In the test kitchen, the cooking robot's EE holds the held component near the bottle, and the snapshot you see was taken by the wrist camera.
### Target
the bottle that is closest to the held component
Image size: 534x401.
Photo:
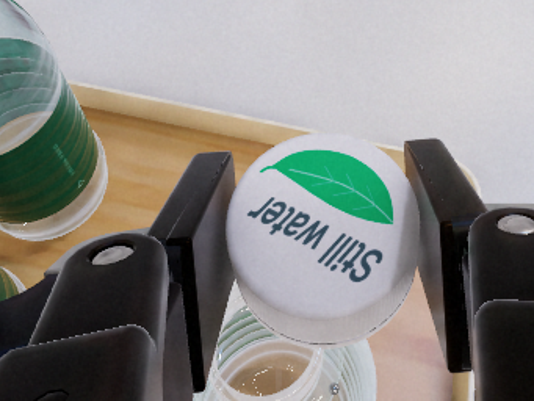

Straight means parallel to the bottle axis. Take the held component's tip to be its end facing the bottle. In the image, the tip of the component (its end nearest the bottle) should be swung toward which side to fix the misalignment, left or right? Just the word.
left

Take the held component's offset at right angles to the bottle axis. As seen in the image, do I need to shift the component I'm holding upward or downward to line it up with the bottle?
downward

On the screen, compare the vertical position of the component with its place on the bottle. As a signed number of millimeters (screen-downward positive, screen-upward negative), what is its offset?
-8.9 mm

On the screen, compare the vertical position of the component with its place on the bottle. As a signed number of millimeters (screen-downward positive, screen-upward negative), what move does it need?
+8.9 mm

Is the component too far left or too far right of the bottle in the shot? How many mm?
Right, 11.5 mm

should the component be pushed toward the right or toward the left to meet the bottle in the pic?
toward the left

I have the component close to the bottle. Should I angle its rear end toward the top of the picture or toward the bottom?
Bottom

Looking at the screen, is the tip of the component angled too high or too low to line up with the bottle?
Too low
